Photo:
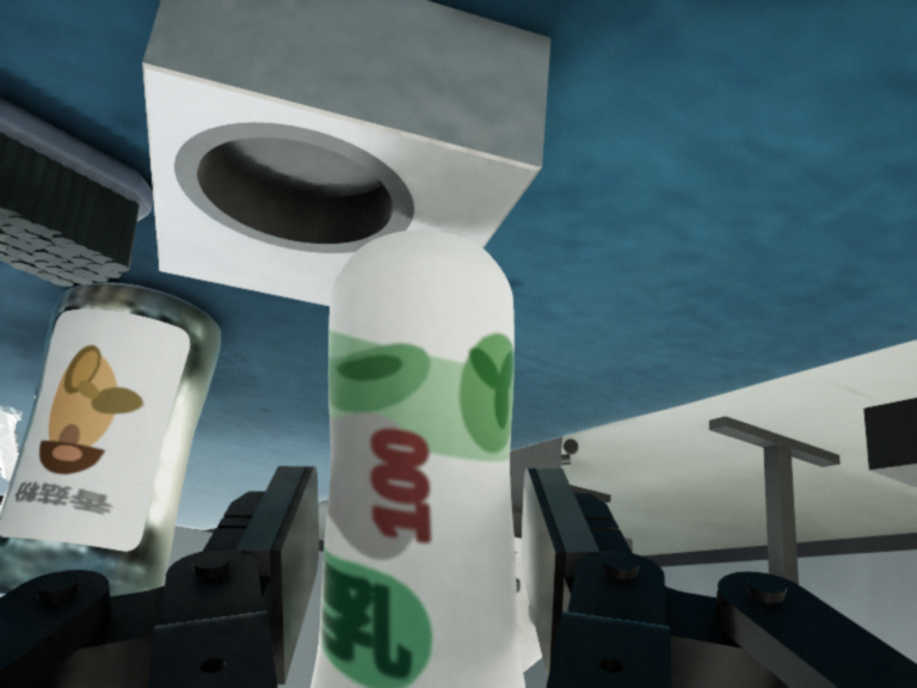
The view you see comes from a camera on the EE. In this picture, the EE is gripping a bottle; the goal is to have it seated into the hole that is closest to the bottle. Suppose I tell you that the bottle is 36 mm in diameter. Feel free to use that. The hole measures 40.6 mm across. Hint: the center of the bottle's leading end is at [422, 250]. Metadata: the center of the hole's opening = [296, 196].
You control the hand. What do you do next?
Tilt the bottle's back end 6° to the left, pivoting on its leading end. Shift the bottle 27.2 mm to the left and 5.7 mm further from the camera. Then slide it straight in.

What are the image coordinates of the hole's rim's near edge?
[297, 140]

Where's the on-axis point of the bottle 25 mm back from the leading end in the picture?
[421, 366]

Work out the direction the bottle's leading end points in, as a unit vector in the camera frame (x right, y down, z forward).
[-0.01, -0.93, 0.36]

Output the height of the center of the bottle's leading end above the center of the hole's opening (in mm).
10.4 mm

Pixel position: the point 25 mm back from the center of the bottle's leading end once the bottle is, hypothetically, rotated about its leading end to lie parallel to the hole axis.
[408, 365]

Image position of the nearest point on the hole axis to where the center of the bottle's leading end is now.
[287, 240]

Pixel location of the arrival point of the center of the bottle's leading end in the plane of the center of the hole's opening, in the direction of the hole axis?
[428, 206]
